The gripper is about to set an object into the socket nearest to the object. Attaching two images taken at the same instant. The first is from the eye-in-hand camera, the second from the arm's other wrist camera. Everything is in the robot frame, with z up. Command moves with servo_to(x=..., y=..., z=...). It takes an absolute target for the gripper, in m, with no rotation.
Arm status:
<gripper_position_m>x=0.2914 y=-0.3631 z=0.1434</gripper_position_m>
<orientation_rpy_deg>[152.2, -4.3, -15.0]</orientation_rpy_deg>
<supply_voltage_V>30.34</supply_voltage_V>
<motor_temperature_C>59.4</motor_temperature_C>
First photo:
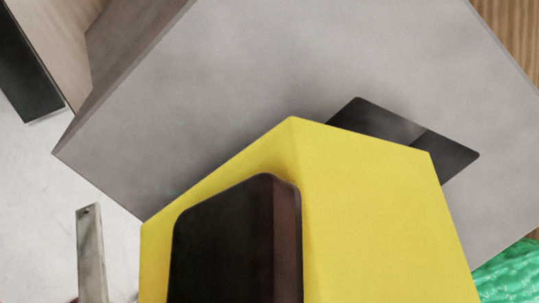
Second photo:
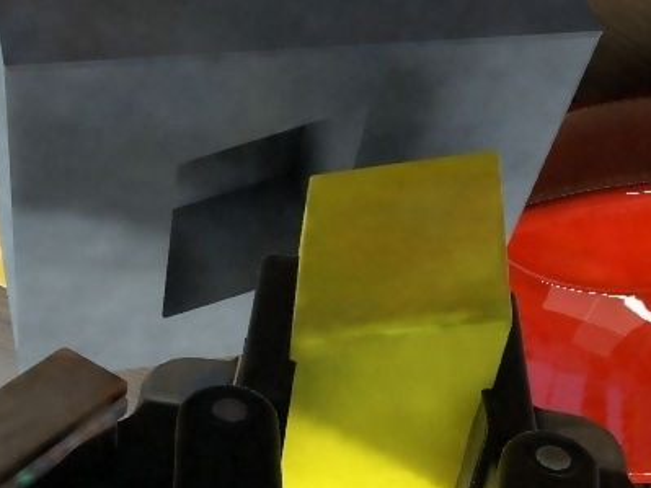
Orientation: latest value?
[152.2, -4.3, -15.0]
